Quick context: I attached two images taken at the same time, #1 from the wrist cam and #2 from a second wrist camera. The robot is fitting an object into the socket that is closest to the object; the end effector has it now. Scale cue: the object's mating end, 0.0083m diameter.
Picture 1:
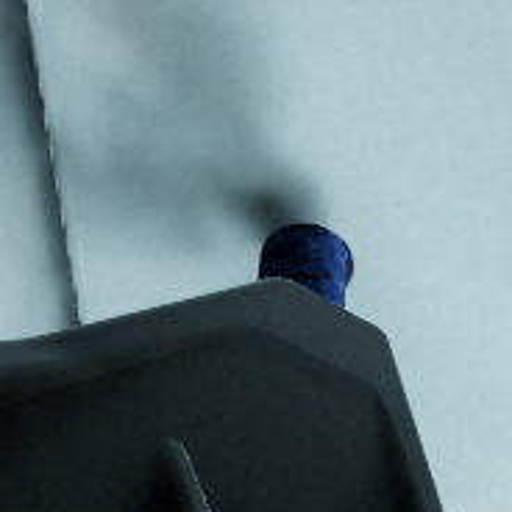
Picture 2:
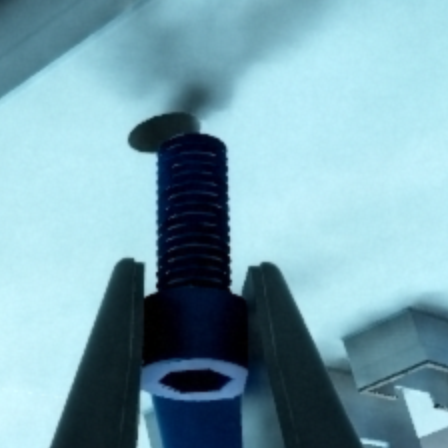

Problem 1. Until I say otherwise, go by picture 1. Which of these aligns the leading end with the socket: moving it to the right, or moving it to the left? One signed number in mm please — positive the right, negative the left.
0.1

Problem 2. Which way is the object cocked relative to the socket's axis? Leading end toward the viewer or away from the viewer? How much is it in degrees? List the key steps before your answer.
Leading end at [303, 256]
10 mm back along its center line: [298, 320]
If it were straight, that would be at [316, 305]
The difference has a component of 12.1 px away from the viewer
At about 9.61 px/mm, that's 12.1 / 9.61 = 1.3 mm
Its back end leans asin(1.3 / 10) = 7° that way, so its leading end points toward the viewer
Answer: toward, 7°

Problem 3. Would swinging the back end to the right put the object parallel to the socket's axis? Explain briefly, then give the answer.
Leading end at [303, 256]
10 mm back along its center line: [298, 320]
If it were straight, that would be at [316, 305]
The difference has a component of 21.5 px to the left
At about 11.04 px/mm, that's 21.5 / 11.04 = 1.9 mm
Its back end leans asin(1.9 / 10) = 11° that way, so its leading end points to the right
Answer: yes

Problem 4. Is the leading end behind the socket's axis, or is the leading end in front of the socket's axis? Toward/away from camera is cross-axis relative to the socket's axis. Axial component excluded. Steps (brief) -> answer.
Picture 1: leading end at [303, 256], socket at [307, 268]
Picture 2: leading end at [192, 149], socket at [165, 133]
Let g be the gap along the axis, d the offset away from picture 1's camera, and s the offset to the right in picture 1
s ≈ -0.1 mm
In picture 1 it looks -1.2 mm out along the axis: 0.46 g + 0.89 d = -1.2
In picture 2 it looks 2.5 mm out along the axis: 0.87 g + 0.32 d + 0.37 s = 2.5
Solving: g = 4.2 mm, d = -3.5 mm
Answer: in front
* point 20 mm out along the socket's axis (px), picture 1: [334, 368]
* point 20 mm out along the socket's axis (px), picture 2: [203, 283]
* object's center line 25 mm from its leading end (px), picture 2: [192, 350]
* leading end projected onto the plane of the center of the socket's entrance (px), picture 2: [183, 119]
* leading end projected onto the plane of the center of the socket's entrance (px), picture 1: [298, 237]

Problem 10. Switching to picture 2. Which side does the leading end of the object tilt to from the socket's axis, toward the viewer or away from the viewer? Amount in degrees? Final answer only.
away, 4°

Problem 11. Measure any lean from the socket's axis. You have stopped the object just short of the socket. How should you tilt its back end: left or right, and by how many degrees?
Right, 13°

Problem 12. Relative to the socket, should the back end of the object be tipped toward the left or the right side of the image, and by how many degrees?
Toward the right side, 13 degrees
